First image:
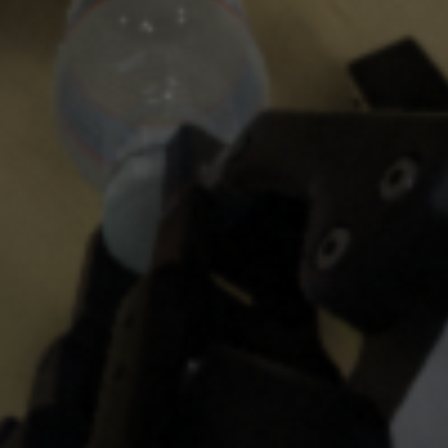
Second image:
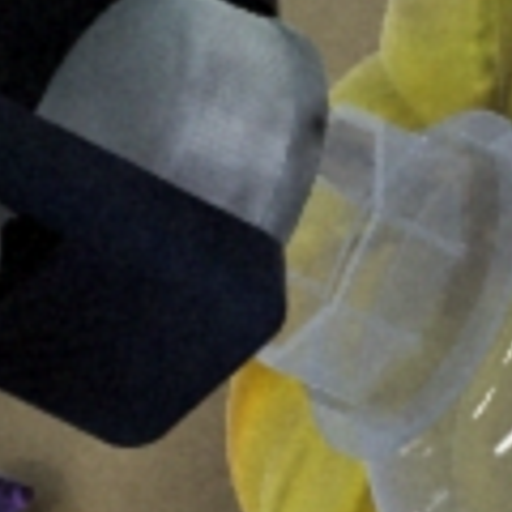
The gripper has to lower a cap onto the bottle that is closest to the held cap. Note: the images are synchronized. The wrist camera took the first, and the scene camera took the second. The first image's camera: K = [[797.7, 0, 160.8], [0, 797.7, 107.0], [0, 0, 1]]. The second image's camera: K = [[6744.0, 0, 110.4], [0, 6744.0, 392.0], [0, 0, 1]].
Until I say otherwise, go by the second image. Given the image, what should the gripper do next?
It's lined up and straight, so slide it straight on.
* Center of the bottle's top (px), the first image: (164, 180)
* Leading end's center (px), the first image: (164, 200)
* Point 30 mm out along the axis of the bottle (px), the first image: (168, 253)
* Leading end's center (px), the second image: (223, 192)
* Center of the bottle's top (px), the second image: (306, 232)
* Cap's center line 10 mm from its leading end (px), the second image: (123, 144)
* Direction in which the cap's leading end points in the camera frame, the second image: [0.82, 0.37, 0.44]
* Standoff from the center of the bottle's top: 8 mm
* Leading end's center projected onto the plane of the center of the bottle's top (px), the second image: (304, 229)
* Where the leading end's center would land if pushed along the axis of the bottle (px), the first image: (163, 183)
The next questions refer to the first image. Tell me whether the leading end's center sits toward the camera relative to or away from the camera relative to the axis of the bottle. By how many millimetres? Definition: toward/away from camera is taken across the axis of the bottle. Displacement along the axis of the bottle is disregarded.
Away, 1 mm
